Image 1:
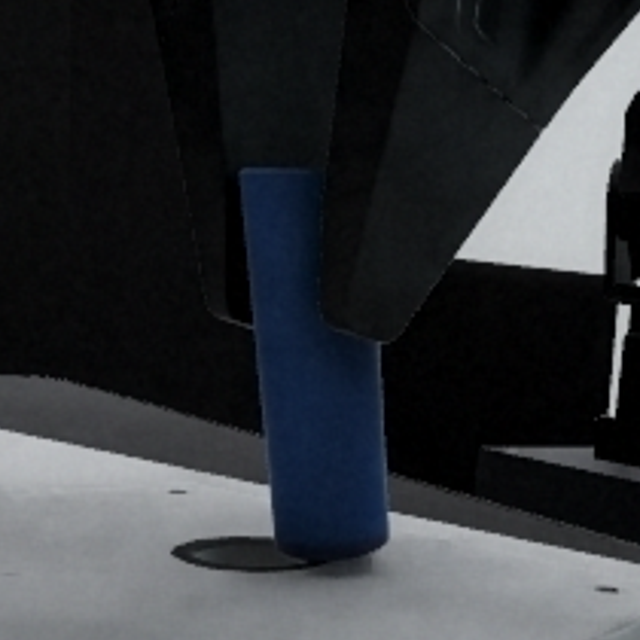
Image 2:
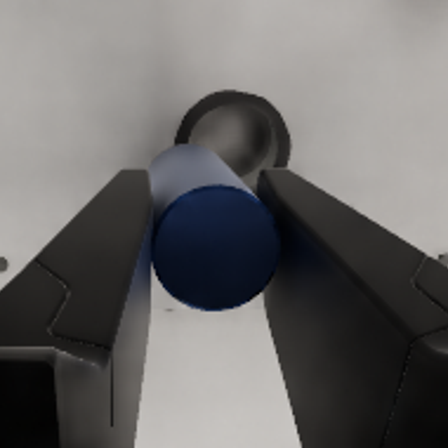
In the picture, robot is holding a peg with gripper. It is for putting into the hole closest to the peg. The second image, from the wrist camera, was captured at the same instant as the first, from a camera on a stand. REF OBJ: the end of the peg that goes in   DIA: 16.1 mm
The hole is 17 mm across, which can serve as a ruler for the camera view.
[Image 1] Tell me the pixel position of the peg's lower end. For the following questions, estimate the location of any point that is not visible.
(333, 542)
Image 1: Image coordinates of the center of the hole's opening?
(254, 552)
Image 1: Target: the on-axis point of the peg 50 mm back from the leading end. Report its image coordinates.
(304, 170)
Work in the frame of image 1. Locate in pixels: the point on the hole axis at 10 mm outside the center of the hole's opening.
(257, 483)
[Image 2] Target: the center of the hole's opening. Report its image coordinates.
(233, 149)
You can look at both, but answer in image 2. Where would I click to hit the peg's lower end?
(187, 186)
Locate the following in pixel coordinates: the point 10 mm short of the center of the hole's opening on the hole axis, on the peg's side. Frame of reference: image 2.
(240, 164)
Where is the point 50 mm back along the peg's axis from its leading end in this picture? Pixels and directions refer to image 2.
(216, 248)
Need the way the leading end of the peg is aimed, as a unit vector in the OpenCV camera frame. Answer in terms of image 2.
[0.01, -0.15, 0.99]
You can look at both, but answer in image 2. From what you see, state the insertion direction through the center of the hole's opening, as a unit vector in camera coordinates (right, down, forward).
[0.01, -0.32, 0.95]
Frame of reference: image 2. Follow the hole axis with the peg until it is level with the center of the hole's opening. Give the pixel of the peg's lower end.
(186, 182)
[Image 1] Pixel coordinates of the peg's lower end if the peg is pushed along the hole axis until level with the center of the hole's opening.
(332, 557)
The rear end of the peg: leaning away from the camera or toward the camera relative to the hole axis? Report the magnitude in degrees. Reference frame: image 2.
toward, 9 deg
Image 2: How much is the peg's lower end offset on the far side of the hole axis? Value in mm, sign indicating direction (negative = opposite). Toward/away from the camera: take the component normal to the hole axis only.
+3.3
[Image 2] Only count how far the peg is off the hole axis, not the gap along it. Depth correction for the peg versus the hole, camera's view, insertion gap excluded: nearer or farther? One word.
nearer
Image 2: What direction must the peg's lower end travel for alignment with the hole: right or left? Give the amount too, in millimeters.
right, 10.3 mm
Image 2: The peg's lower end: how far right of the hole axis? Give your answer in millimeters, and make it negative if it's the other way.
-10.3
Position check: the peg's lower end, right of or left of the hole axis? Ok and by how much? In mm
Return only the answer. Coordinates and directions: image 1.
right, 10.8 mm
